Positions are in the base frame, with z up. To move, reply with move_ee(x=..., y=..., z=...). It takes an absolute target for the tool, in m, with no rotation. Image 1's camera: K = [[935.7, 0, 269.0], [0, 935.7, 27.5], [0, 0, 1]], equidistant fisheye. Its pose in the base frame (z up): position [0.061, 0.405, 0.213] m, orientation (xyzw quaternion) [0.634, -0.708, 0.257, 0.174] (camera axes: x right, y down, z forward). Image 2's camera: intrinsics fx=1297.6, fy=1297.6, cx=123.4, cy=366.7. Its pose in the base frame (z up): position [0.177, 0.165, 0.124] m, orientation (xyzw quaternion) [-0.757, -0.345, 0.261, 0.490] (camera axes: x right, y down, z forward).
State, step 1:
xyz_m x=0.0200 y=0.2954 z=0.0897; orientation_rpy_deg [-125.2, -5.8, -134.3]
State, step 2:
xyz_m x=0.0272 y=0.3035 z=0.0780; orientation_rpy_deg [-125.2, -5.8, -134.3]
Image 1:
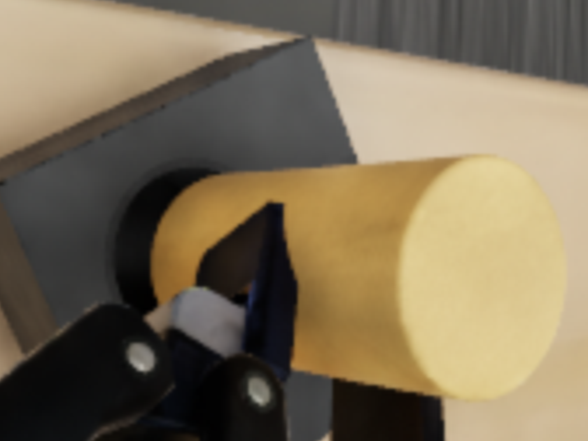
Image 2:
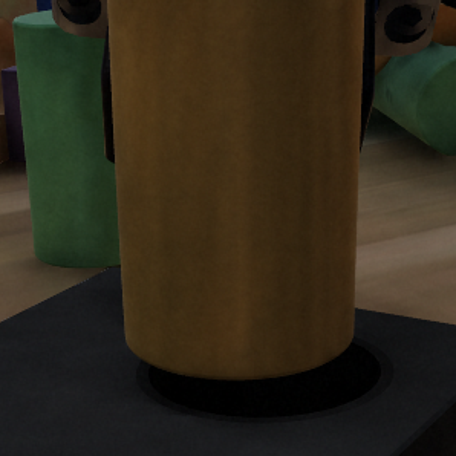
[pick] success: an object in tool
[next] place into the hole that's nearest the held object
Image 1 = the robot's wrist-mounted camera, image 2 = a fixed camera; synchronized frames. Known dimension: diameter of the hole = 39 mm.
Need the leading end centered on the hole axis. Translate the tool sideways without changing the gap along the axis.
move_ee(x=0.0289, y=0.3074, z=0.0780)
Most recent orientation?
[-125.2, -5.8, -134.3]
